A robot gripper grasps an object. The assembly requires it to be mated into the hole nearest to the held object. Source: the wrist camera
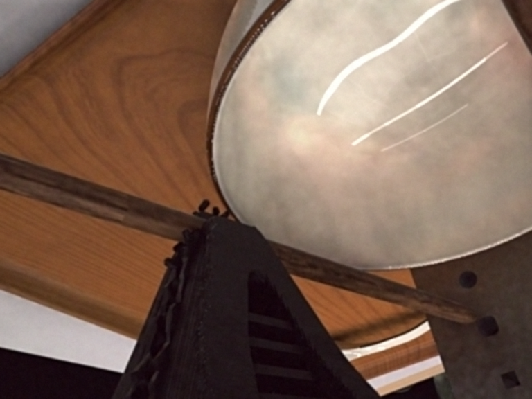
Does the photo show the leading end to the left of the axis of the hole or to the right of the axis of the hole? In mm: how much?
left, 4 mm

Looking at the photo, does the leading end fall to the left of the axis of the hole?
yes

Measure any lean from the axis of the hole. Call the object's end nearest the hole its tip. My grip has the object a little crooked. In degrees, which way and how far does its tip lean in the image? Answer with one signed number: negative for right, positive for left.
-2°

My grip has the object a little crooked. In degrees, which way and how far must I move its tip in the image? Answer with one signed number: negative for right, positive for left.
2°

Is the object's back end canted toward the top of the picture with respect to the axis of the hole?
no

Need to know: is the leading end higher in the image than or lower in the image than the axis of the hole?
higher

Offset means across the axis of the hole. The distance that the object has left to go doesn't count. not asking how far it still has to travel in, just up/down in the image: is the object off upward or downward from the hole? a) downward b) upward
b
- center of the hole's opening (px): (487, 326)
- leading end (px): (468, 315)
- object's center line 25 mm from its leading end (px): (440, 306)
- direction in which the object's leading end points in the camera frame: [0.68, 0.28, 0.67]
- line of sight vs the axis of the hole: 23°
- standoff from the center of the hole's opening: 8 mm
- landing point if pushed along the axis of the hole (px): (476, 320)
